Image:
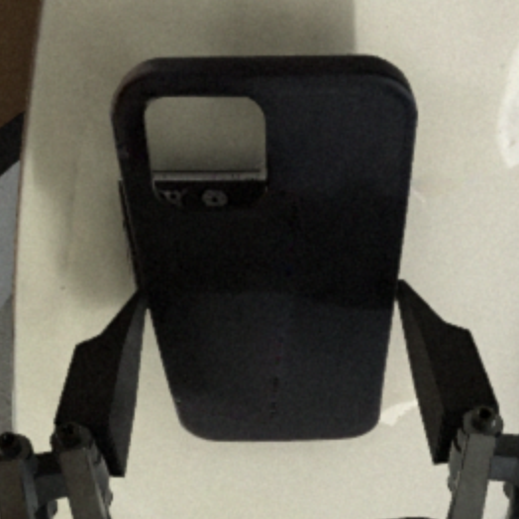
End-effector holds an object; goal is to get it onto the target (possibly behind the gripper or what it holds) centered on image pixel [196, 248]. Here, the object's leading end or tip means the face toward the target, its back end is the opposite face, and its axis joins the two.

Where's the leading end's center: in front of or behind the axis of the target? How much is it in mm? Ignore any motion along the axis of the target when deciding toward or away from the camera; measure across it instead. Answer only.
6.5 mm in front
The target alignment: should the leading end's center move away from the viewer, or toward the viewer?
away
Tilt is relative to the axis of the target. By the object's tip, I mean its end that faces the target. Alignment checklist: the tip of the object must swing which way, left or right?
right
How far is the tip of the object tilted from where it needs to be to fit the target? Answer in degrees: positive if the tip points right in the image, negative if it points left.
-7°
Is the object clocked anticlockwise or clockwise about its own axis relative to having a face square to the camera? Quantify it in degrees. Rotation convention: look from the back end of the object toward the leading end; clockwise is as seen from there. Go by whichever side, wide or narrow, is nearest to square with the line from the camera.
2° anticlockwise
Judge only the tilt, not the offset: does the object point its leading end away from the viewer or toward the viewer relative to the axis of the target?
toward
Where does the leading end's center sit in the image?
[272, 284]
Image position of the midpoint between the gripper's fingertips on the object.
[272, 288]
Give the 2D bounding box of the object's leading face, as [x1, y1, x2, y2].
[108, 47, 412, 418]
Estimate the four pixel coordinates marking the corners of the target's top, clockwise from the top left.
[114, 176], [269, 176], [275, 313], [133, 310]
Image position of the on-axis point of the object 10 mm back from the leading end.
[272, 308]
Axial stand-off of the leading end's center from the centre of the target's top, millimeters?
22.9 mm
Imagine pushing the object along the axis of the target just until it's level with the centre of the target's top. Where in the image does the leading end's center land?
[275, 248]
